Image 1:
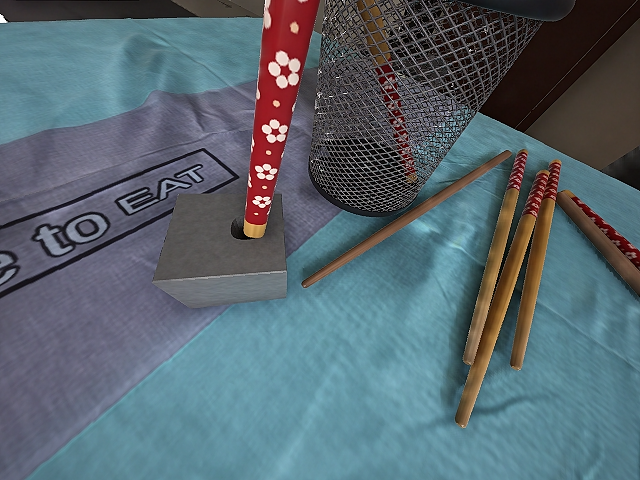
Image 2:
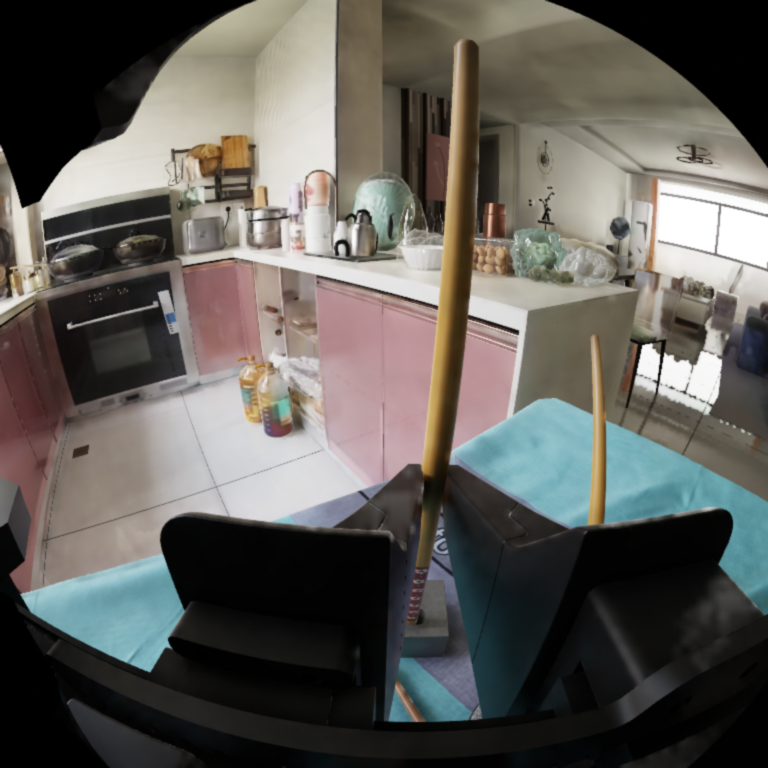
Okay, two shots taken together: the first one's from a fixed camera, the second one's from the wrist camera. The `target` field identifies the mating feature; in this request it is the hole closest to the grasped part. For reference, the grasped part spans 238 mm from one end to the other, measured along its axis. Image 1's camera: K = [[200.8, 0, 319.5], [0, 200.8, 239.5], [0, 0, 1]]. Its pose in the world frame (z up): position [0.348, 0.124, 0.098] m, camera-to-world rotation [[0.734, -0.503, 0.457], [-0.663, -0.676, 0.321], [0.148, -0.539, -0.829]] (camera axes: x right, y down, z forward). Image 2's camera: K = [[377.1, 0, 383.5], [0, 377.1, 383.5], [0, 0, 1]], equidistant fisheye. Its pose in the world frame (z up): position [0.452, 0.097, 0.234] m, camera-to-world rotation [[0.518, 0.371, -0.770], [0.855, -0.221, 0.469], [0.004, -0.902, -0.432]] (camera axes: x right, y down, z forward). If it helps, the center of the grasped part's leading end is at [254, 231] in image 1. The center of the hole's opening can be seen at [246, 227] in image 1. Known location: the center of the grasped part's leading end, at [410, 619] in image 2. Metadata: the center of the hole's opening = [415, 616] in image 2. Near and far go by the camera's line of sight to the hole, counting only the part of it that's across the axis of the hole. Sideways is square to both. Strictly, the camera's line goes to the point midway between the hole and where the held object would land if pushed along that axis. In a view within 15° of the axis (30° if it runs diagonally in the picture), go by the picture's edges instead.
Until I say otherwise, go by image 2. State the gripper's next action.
Swing the grasped part's upper end 12 deg farther from the camera, pivoting on its lower end. Shift the grasped part 2.6 mm right and 3.3 mm farther from the camera. Then guide it straight in.
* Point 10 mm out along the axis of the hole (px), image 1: [242, 210]
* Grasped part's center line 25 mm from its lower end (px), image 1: [262, 181]
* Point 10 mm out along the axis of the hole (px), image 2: [416, 608]
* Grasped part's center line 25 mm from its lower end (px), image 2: [412, 606]
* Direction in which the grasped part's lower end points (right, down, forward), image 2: [0.01, 0.79, 0.61]
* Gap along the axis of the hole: 1.4 mm
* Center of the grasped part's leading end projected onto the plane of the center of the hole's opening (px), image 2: [410, 620]
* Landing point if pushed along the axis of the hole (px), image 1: [254, 233]
